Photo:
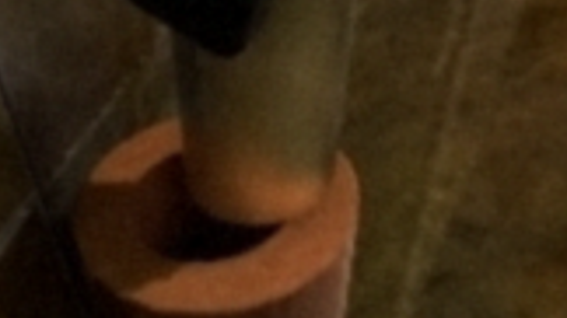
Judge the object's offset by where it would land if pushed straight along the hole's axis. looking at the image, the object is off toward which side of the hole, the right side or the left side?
the right side
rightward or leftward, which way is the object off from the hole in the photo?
rightward
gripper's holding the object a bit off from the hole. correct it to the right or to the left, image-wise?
to the left
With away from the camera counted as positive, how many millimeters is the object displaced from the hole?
4.0 mm
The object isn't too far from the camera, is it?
Yes, it is.
